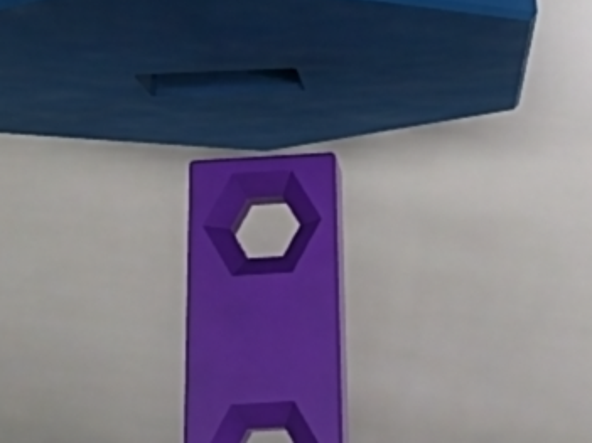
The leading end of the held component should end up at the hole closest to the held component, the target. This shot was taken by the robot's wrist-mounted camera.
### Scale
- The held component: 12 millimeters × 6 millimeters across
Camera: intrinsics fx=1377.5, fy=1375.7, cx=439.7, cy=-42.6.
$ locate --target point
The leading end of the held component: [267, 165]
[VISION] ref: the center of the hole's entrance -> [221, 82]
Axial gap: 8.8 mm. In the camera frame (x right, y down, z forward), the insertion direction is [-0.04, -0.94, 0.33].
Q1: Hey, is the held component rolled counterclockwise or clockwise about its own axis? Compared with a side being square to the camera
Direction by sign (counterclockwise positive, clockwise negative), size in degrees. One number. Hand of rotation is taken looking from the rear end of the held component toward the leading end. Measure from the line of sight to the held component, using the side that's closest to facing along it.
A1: 8
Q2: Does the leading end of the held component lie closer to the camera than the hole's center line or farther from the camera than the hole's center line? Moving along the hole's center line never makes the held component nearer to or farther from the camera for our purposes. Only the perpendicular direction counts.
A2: closer
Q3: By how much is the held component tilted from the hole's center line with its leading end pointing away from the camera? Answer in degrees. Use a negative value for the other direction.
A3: 4
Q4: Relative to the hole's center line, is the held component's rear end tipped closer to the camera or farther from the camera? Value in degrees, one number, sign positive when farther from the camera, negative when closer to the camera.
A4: -4
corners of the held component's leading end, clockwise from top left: [188, 159], [335, 150], [341, 170], [201, 178]
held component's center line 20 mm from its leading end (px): [268, 415]
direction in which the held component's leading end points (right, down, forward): [-0.05, -0.91, 0.40]
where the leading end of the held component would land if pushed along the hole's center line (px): [267, 63]
